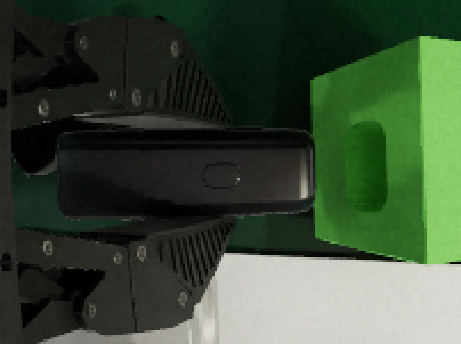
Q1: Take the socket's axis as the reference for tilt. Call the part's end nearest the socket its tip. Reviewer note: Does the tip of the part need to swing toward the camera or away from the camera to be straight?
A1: The tip needs to swing 8.7° away from the camera.
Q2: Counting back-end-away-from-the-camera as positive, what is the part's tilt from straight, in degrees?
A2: 8.7 degrees
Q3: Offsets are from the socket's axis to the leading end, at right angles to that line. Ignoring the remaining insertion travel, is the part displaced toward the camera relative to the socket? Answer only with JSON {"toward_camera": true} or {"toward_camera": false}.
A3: {"toward_camera": false}
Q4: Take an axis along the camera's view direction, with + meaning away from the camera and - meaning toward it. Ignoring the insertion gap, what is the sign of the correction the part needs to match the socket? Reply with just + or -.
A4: -
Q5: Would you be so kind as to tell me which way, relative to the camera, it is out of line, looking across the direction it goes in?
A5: Away from the camera
